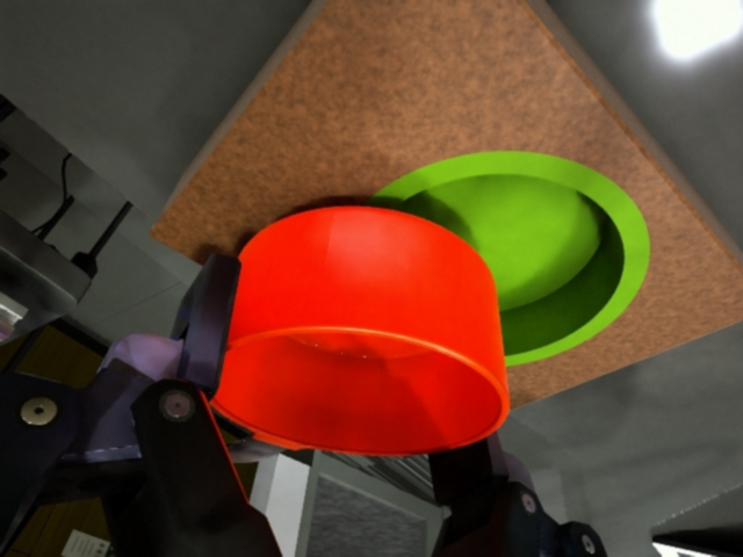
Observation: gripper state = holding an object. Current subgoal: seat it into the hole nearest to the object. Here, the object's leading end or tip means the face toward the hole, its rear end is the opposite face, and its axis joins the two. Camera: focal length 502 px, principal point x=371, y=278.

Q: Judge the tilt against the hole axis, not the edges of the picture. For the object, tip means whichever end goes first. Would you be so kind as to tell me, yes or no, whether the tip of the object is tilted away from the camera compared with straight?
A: No
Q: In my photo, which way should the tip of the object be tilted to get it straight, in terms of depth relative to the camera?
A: Away from the camera
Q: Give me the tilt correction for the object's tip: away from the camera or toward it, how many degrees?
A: Away from the camera, 7°
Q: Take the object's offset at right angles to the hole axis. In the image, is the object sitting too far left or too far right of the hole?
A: Left
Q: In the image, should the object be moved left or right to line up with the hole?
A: Right
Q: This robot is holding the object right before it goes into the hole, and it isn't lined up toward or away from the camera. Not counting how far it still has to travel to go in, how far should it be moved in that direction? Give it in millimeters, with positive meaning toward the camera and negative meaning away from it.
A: -6.7 mm
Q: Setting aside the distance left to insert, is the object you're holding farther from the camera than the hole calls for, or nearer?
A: Nearer
